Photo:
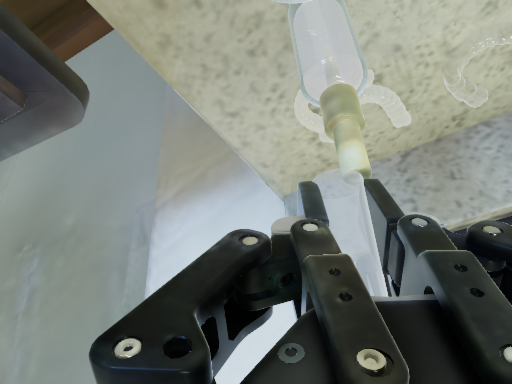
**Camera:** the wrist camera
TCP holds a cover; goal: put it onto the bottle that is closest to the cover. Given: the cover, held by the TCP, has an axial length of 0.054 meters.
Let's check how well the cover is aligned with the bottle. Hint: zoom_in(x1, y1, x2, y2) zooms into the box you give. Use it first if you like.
zoom_in(260, 140, 390, 270)
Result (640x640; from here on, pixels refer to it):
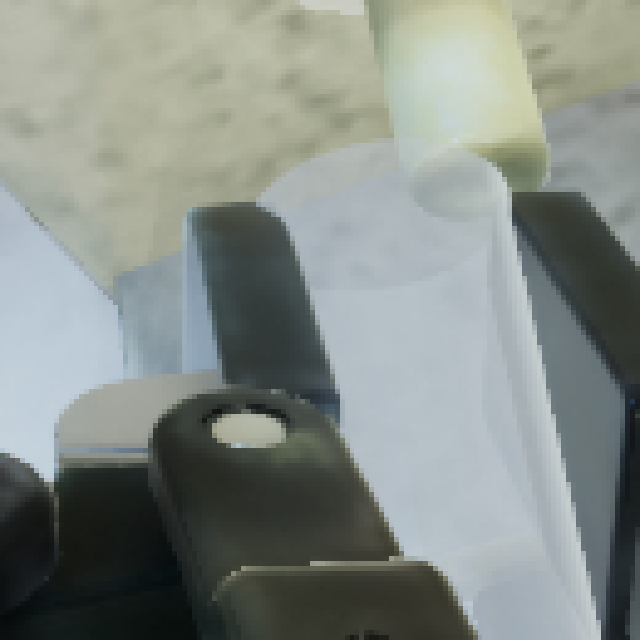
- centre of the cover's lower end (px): (376, 218)
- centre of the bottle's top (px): (480, 184)
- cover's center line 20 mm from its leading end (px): (414, 430)
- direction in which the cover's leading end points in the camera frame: [-0.03, -0.82, 0.58]
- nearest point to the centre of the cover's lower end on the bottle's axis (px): (490, 225)
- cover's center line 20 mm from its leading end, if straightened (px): (419, 427)
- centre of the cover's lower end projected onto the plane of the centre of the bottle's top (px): (368, 176)
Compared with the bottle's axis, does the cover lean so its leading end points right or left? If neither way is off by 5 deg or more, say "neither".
neither
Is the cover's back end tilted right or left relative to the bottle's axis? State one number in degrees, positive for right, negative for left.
-1
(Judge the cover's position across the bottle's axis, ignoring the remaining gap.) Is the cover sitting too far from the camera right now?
No
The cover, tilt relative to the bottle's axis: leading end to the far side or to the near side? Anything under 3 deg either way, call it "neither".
neither
